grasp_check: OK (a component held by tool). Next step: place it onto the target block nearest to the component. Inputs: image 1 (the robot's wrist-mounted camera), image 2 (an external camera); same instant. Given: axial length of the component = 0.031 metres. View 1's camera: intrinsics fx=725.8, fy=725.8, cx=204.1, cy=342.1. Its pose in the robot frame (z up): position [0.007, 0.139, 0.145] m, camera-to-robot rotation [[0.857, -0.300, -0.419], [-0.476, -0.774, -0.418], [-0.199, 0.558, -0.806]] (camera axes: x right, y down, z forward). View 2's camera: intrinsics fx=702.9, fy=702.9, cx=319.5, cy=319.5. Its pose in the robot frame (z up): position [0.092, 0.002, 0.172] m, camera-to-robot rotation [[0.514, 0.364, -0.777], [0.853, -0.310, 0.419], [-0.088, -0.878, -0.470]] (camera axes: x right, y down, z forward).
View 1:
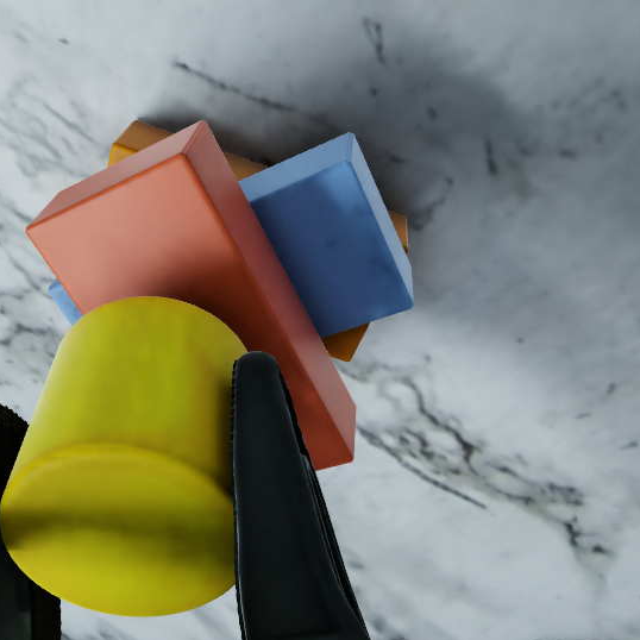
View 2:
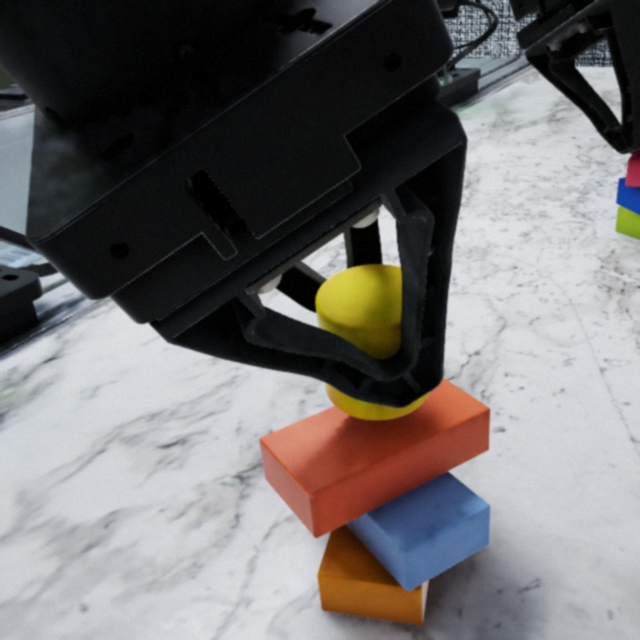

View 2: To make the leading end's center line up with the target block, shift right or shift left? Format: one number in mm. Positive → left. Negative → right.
1.4

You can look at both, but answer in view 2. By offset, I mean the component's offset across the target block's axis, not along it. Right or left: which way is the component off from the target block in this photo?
It's off to the right.

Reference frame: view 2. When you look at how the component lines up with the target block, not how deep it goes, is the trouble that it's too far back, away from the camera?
Yes

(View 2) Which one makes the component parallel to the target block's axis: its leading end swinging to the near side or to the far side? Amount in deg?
near side, 8 degrees

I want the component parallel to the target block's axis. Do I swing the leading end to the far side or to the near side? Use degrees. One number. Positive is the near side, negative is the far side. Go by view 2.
8
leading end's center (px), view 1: (155,378)
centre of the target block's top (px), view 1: (197,353)
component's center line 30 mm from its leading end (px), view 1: (127,537)
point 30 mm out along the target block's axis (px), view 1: (149,486)
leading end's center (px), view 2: (378,384)
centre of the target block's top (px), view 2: (375,422)
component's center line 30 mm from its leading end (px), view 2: (373,296)
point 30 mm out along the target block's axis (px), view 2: (369,330)
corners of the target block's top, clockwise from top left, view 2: (257,437), (426,365), (492,408), (310,496)
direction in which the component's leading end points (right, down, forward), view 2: [0.09, 0.80, 0.59]
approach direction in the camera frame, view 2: [0.09, 0.88, 0.47]
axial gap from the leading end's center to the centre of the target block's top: 9.9 mm
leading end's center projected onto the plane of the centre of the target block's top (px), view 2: (379,413)
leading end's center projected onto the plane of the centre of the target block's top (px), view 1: (170,341)
